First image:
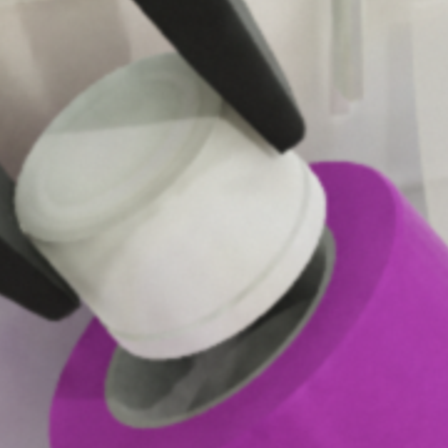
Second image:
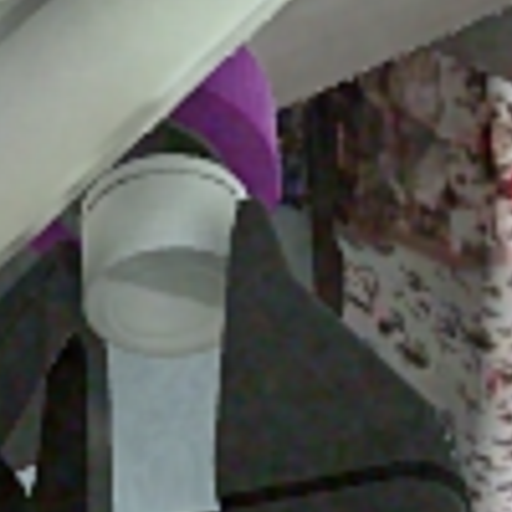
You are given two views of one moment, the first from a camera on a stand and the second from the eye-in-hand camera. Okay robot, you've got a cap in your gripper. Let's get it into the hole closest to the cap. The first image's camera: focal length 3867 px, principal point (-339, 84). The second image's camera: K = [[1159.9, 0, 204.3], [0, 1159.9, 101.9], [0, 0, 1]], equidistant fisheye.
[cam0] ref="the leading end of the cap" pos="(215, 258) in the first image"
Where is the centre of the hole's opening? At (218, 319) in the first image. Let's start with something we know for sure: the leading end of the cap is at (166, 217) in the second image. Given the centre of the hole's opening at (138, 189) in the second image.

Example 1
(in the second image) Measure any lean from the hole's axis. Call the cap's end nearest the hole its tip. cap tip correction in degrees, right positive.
4

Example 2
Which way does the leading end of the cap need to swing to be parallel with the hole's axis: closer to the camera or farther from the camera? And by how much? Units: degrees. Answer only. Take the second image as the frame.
Farther, 5°

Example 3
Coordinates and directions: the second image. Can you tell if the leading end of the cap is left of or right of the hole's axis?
Right

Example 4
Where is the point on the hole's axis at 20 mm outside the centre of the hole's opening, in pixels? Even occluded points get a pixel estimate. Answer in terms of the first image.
(98, 188)

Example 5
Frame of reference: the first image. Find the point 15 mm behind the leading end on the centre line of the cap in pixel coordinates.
(132, 163)

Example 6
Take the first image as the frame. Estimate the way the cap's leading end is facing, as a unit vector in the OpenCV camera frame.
[0.62, 0.66, 0.43]

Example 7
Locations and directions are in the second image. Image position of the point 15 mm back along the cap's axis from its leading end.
(171, 291)

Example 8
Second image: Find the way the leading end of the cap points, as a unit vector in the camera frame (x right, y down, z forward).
[-0.07, -0.65, 0.76]

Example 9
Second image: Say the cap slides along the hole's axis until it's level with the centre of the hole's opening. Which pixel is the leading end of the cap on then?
(167, 190)

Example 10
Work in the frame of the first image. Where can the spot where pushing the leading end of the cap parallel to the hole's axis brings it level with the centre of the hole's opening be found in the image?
(254, 300)

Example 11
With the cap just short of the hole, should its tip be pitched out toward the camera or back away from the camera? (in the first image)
Out toward the camera

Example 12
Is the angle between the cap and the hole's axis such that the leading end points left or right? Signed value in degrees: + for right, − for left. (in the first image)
-1

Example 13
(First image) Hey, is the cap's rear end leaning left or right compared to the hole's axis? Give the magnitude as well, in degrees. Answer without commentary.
Right, 1°
